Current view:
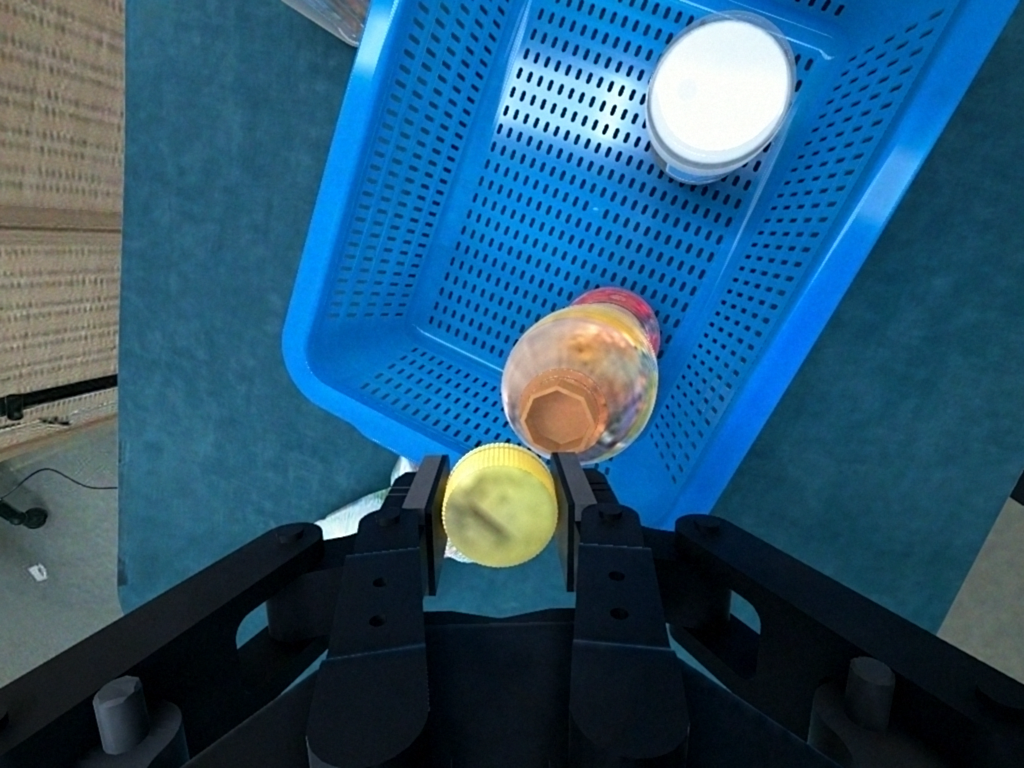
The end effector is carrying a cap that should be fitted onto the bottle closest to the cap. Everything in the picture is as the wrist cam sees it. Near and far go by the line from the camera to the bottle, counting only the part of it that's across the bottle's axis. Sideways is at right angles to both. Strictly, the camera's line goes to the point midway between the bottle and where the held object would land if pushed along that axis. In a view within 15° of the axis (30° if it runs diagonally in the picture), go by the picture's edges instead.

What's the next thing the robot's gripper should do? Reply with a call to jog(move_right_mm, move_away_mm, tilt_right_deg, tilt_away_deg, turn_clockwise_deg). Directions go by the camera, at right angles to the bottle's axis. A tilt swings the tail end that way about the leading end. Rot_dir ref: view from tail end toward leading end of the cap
jog(3.7, -14.0, -14, 7, 0)

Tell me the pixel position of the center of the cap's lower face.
[500, 494]

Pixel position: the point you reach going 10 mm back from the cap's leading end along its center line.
[500, 510]

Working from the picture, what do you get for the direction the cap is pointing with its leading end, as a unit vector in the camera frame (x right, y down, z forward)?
[-0.03, -0.23, 0.97]

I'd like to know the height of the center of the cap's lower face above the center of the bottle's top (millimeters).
35.9 mm

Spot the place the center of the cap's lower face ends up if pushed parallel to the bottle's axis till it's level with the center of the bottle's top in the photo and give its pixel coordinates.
[527, 450]

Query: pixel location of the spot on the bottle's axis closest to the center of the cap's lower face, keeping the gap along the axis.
[535, 461]
